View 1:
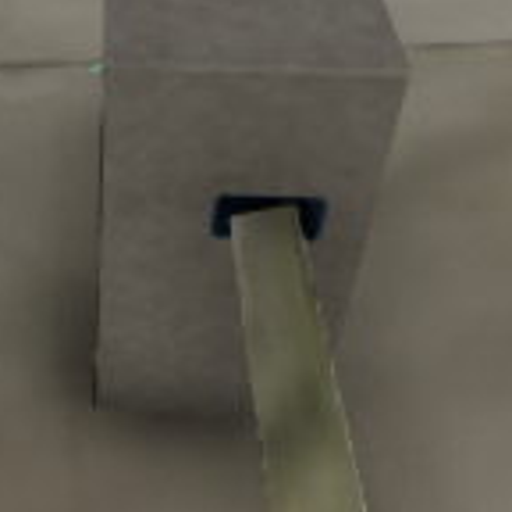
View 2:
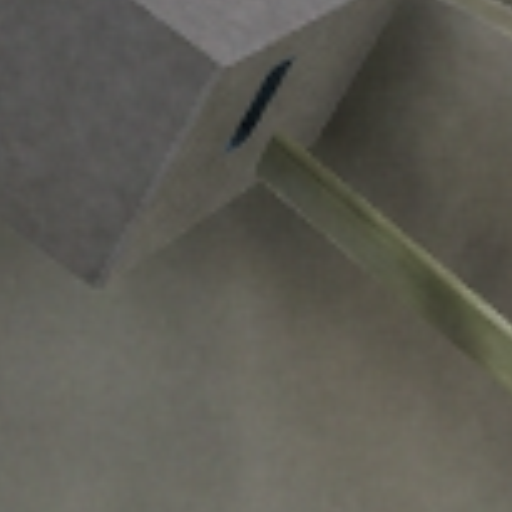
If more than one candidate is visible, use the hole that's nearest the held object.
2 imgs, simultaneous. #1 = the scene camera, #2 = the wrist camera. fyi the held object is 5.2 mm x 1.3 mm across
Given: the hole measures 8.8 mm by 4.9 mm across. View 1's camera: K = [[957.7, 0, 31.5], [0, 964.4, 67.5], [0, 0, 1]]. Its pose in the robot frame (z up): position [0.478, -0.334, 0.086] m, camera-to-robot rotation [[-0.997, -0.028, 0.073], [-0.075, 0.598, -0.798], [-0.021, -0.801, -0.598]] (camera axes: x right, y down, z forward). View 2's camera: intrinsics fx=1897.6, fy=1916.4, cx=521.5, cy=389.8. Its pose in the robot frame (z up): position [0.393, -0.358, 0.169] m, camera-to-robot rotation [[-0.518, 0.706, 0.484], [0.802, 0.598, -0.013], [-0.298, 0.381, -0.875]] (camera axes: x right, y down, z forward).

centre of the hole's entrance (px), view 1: [268, 218]
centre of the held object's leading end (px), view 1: [263, 216]
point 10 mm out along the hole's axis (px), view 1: [284, 314]
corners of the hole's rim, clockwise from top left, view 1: [217, 195], [326, 199], [317, 240], [212, 236]
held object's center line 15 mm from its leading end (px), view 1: [290, 365]
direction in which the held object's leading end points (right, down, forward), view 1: [0.09, -0.51, 0.85]
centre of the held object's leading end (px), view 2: [266, 152]
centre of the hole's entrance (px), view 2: [258, 105]
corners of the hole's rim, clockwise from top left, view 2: [270, 70], [294, 56], [247, 138], [222, 154]
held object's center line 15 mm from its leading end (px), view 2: [405, 269]
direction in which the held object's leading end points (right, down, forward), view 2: [-0.76, -0.64, 0.10]
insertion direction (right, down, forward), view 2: [-0.80, -0.60, 0.01]
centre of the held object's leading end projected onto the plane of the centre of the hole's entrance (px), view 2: [234, 127]
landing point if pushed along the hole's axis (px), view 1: [258, 186]

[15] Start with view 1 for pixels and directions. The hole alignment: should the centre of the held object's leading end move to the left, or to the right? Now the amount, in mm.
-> 0.3 mm right

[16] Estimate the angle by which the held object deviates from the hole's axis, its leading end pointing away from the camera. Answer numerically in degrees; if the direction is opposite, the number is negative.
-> 5.7

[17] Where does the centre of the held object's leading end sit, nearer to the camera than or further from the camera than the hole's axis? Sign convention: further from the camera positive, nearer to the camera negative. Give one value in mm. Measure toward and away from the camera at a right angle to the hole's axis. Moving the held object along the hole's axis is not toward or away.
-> -3.7

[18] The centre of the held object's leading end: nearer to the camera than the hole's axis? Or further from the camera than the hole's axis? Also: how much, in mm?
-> 3.7 mm nearer

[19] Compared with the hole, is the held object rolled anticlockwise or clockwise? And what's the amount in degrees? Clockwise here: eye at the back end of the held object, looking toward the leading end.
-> 18.0° anticlockwise

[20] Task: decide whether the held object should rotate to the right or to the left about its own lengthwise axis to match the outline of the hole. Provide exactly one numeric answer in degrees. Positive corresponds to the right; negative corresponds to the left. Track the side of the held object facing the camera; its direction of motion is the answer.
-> 18.0
